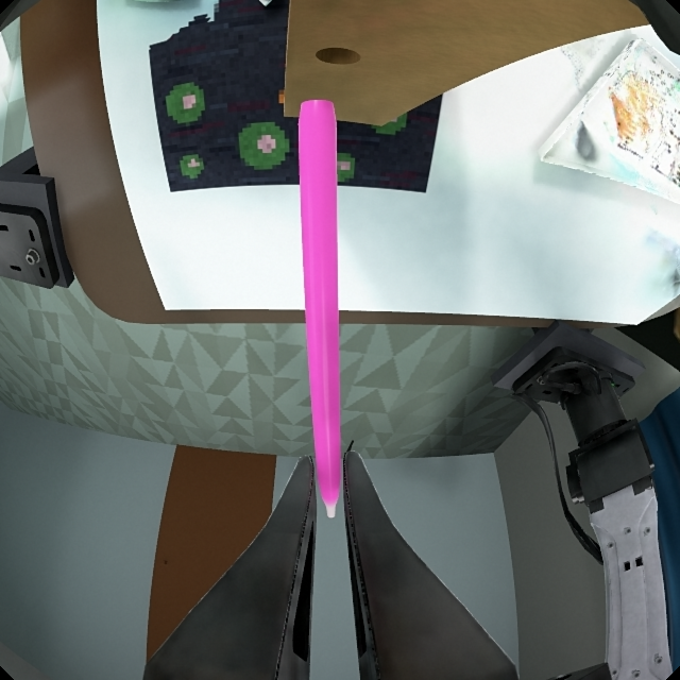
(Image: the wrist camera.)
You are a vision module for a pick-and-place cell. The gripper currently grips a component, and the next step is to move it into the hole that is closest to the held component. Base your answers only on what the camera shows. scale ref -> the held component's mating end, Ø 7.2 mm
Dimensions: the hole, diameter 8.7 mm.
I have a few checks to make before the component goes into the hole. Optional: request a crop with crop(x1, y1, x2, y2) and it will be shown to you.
crop(230, 0, 500, 270)
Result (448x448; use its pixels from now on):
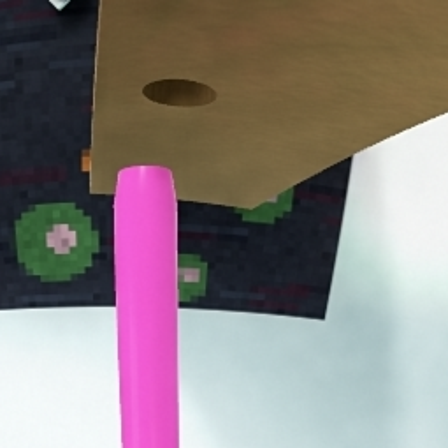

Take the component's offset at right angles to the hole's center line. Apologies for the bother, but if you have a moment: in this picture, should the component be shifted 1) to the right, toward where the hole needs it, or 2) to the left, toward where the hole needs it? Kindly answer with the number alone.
1

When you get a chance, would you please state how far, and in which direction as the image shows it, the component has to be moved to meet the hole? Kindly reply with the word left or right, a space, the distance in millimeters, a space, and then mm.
right 3.1 mm

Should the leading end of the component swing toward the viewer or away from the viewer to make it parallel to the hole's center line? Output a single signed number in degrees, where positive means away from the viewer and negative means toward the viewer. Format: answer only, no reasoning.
1

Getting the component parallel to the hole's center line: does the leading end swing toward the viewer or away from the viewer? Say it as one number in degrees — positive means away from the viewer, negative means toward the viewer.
1
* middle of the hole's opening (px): (179, 93)
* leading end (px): (144, 172)
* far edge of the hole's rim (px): (177, 106)
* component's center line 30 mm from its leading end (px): (149, 416)
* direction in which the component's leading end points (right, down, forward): [-0.01, -0.89, -0.46]
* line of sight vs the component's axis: 75°
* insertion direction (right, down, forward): [0.08, -0.90, -0.43]
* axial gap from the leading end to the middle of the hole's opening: 11.1 mm
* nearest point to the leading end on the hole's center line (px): (172, 174)
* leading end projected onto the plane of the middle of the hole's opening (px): (152, 91)
